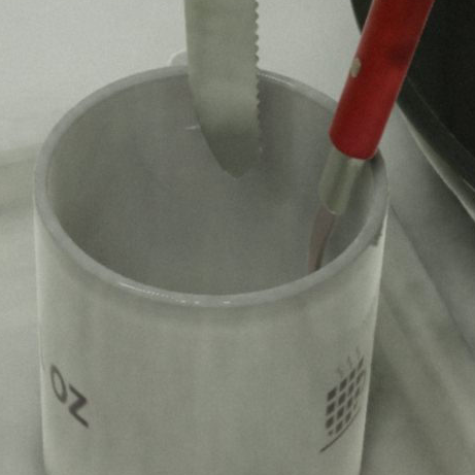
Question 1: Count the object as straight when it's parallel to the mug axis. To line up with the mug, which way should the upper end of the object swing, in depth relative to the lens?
Toward the lens

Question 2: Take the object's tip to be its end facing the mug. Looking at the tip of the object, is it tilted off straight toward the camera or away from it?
Toward

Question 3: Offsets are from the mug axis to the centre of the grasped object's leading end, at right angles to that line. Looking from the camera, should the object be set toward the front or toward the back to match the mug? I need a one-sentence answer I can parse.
It should be set toward the back.

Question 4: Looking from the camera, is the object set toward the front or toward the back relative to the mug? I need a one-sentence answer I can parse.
It is set toward the front.

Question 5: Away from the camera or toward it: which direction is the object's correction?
Away from the camera.

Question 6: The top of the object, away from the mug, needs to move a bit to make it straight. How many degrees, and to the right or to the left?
3° to the right

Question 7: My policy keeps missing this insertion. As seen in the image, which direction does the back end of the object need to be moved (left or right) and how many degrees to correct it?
Right, 3 degrees

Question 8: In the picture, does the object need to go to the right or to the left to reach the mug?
It needs to go to the left.

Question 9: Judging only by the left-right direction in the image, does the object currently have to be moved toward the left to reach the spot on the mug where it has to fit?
Yes
